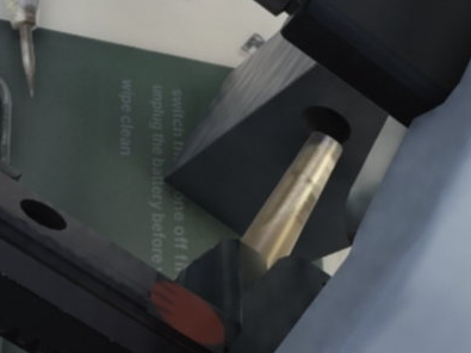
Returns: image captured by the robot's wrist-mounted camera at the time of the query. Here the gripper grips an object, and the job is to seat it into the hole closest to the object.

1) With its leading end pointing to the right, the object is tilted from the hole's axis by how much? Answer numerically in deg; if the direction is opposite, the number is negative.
5
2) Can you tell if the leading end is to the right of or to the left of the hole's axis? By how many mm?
right, 2.3 mm
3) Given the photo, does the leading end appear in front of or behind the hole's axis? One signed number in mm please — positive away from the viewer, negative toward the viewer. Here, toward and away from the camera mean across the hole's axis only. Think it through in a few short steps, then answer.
Leading end at [327, 140], hole at [325, 125]
Gap along the axis ≈ 2.6 mm
Pushed straight in, it lands at [331, 133]
Its miss has a component of 4.9 px away from the viewer
Scale that way ≈ 2.35 px/mm
Offset = 4.9 / 2.35 = 2.1 mm
So: 2.1
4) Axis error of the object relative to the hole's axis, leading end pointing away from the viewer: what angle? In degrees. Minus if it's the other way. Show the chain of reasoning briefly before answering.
If it were straight, the object would be seen about 53° from end-on
It's seen about 73° from end-on
Its tail end leans 73 - 53 = 20° away from the viewer, so its leading end points toward the viewer
So: -20
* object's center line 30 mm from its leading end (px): [268, 241]
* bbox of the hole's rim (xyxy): [299, 105, 350, 144]
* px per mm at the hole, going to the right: 3.9
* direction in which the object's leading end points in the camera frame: [0.49, -0.81, 0.31]
